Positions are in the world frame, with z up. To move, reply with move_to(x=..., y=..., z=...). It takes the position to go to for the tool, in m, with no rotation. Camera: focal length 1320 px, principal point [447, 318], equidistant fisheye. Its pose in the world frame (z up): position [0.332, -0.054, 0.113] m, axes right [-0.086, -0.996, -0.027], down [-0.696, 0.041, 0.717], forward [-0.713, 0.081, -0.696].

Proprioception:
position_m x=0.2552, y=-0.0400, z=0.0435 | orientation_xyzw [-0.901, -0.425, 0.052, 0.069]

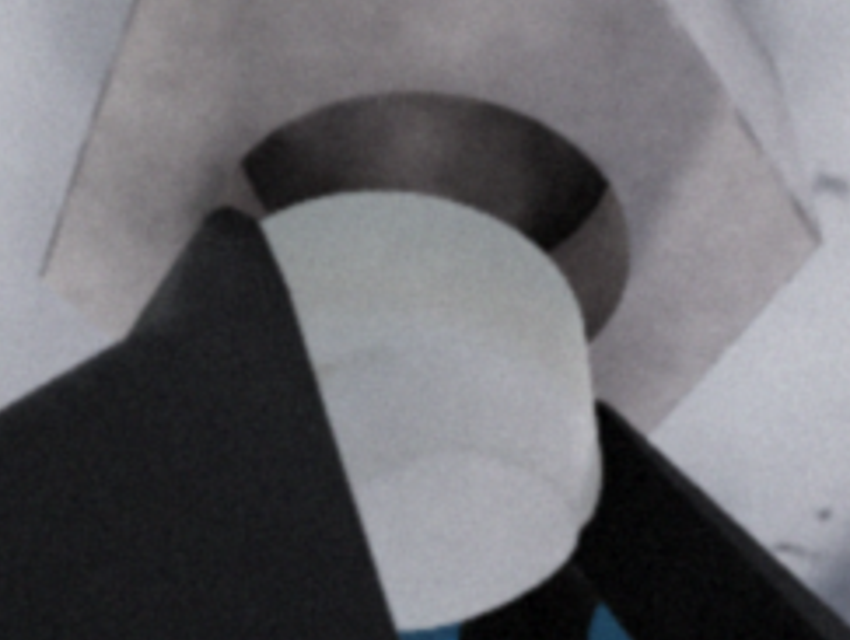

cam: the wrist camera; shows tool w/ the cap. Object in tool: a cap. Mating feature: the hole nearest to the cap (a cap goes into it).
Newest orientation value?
[-0.901, -0.425, 0.052, 0.069]
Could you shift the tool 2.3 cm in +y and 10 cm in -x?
move_to(x=0.1552, y=-0.0170, z=0.0435)
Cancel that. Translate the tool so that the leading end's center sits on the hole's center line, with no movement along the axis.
move_to(x=0.2604, y=-0.0430, z=0.0435)
